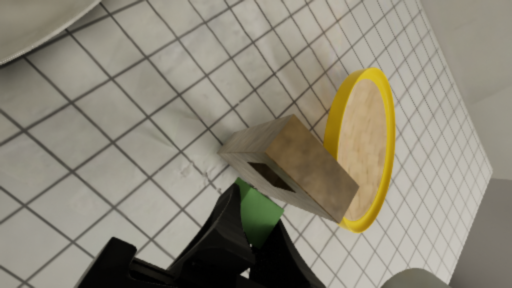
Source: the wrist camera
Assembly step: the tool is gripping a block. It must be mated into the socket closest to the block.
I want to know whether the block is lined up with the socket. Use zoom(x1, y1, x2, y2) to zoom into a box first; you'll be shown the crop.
zoom(210, 130, 320, 240)
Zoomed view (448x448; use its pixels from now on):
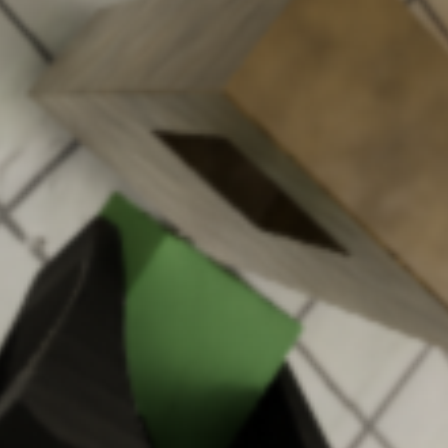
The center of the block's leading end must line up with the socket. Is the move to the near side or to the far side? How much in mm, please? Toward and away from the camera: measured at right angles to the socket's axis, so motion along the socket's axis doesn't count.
Unclear from this view: probably between 11.0 mm to the near side and 4.0 mm to the far side. I'd look again from closer, or from another side.
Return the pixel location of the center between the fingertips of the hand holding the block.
(153, 292)
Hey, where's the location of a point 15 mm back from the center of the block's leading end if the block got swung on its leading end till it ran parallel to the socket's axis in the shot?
(156, 318)
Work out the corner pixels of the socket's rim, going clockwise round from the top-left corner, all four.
(147, 129), (226, 137), (354, 258), (257, 229)
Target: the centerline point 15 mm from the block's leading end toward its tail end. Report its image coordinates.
(158, 319)
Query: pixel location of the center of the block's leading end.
(203, 253)
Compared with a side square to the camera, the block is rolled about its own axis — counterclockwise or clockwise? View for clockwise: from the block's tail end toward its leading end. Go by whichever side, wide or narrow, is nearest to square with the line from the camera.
clockwise
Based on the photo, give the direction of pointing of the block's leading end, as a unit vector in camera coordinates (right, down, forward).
[0.57, -0.81, 0.16]
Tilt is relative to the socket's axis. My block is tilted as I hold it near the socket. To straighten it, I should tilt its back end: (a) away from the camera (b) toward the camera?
b
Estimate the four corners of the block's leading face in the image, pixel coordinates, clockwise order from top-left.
(113, 188), (230, 269), (306, 328), (167, 231)
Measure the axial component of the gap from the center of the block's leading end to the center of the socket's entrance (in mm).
14.0 mm
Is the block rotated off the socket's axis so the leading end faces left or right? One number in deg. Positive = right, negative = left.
-2
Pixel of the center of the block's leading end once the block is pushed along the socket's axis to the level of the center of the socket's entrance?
(244, 196)
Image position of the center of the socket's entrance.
(244, 189)
